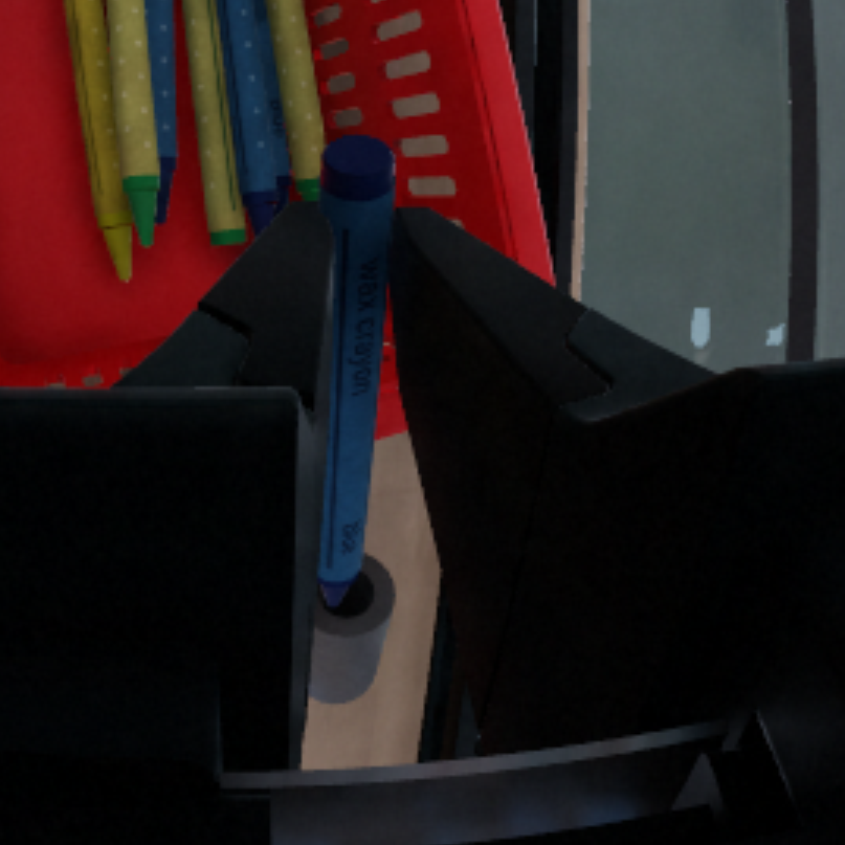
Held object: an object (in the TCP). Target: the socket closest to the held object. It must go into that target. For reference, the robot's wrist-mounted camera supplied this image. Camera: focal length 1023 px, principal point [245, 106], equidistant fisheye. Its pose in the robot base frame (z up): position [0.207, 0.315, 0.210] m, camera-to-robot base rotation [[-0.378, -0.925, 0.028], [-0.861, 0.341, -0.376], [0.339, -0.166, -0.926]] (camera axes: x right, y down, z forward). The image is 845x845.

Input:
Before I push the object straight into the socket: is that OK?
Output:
No. Swing the object's back end 6 deg toward the viewer, pivoting on its leading end. Move the object 0.0019 m to the right and 0.0029 m away from the viewer. Then guide it straight in.

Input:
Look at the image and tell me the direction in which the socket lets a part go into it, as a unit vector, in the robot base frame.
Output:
[-0.70, 0.00, -0.71]

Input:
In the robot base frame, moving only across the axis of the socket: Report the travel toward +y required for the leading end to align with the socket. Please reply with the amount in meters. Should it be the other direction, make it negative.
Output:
-0.0033

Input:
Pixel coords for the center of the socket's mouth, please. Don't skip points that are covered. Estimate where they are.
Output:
[346, 592]

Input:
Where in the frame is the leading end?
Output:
[333, 602]

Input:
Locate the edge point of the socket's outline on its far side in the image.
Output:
[349, 567]

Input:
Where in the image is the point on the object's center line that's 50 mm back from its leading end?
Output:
[345, 417]

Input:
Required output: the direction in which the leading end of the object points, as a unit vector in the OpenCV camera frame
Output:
[0.03, 0.83, 0.55]

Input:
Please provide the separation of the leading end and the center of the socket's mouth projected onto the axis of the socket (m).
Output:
0.0018 m

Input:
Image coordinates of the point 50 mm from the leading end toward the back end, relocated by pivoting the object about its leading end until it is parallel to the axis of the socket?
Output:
[350, 451]

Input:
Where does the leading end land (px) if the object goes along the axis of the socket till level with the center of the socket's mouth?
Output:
[332, 606]

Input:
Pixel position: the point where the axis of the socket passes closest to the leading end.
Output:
[346, 588]

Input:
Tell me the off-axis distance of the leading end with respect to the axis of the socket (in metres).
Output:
0.0035 m

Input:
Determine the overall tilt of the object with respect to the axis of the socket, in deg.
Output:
6 deg
